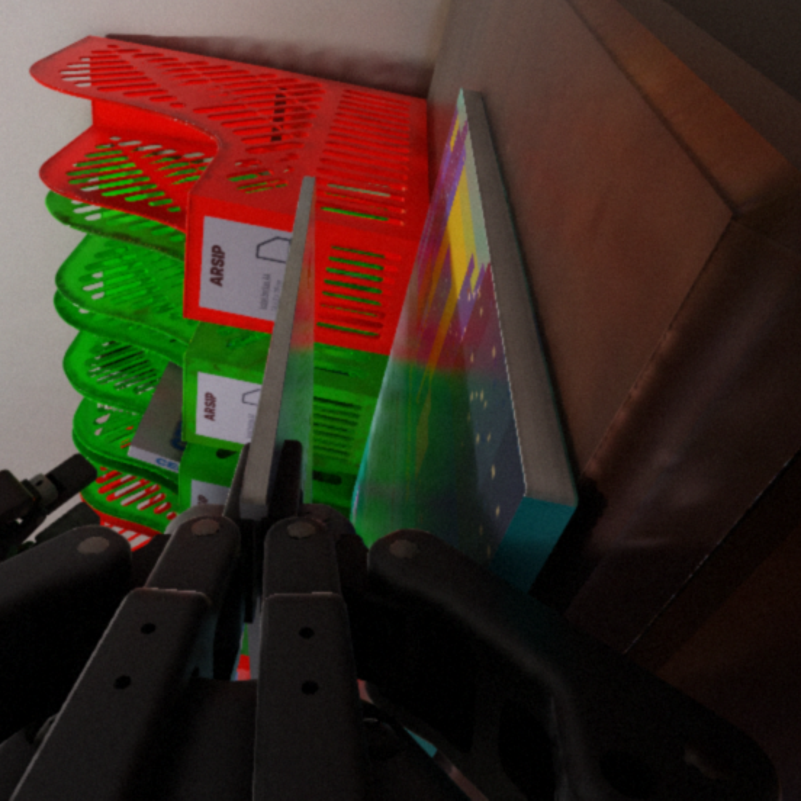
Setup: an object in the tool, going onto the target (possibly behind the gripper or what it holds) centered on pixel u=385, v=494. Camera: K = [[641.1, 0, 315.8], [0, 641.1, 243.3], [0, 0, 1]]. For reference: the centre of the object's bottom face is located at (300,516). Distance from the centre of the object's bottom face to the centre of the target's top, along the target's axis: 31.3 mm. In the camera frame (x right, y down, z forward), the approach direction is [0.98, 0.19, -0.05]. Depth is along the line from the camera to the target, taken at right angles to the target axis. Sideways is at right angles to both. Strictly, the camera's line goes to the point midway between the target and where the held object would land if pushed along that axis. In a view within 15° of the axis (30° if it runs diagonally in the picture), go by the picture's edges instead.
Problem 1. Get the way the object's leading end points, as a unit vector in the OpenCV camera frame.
[1.00, 0.03, -0.04]

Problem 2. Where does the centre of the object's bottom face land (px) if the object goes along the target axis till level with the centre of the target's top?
(380,533)

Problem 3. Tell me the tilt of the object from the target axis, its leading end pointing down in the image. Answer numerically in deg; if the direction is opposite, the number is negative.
-8

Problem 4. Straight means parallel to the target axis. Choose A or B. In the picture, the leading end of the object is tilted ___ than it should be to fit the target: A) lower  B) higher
B

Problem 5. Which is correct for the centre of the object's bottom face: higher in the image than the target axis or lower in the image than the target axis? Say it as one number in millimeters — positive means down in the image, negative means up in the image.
14.1

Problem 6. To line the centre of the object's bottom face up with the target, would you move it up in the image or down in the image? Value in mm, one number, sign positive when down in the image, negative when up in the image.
-14.1

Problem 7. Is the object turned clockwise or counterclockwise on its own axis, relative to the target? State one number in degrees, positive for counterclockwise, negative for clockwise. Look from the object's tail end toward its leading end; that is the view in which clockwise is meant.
5

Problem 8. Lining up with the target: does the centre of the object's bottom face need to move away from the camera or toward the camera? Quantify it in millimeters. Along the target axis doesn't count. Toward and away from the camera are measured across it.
Can't tell exactly from this view: somewhere between 11.0 mm toward and 8.0 mm away. A closer look or another angle would help.
